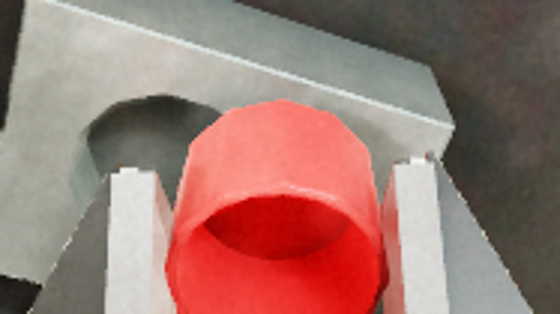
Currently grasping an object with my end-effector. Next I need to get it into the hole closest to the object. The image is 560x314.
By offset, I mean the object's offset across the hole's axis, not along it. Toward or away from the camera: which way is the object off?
Toward the camera

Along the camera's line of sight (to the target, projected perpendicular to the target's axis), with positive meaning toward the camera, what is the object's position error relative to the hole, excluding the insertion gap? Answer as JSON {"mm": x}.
{"mm": 7.3}

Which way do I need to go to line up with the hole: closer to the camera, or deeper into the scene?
Deeper into the scene.

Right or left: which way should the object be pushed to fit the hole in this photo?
It should be pushed to the left.

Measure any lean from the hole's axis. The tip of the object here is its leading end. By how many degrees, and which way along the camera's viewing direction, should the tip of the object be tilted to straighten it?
3.6° away from the camera

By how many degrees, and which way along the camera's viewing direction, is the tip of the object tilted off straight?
3.6° toward the camera
